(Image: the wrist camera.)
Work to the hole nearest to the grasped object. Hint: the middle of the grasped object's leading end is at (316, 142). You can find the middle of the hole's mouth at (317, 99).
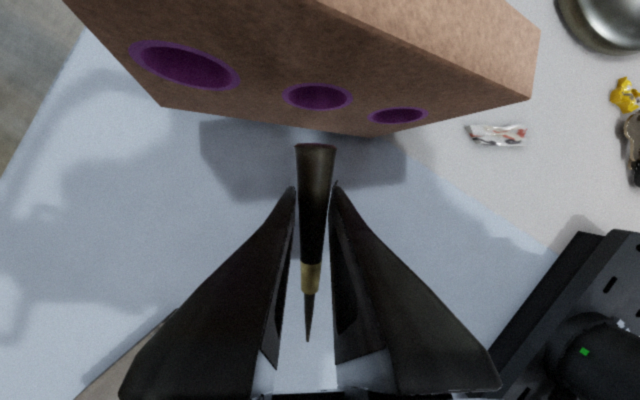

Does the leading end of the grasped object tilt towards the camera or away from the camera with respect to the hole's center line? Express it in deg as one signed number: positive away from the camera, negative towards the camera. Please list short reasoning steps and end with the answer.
If it were straight, the grasped object would be seen about 81° from end-on
It's seen about 89° from end-on
Its back end leans 89 - 81 = 8° away from the camera, so its leading end points towards the camera
=> -8

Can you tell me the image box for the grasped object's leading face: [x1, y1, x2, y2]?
[295, 141, 336, 143]

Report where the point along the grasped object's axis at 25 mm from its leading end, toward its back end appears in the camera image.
(313, 200)

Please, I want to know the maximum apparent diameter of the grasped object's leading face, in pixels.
42

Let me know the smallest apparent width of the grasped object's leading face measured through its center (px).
1

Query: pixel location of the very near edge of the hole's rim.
(317, 85)

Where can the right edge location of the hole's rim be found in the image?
(346, 100)

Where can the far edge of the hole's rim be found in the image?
(317, 108)

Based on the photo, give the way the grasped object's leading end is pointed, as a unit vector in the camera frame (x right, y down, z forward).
[0.05, -0.97, -0.25]

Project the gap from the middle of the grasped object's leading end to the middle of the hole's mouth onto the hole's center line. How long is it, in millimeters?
17.6 mm

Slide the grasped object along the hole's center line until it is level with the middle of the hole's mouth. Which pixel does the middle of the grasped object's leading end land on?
(317, 98)
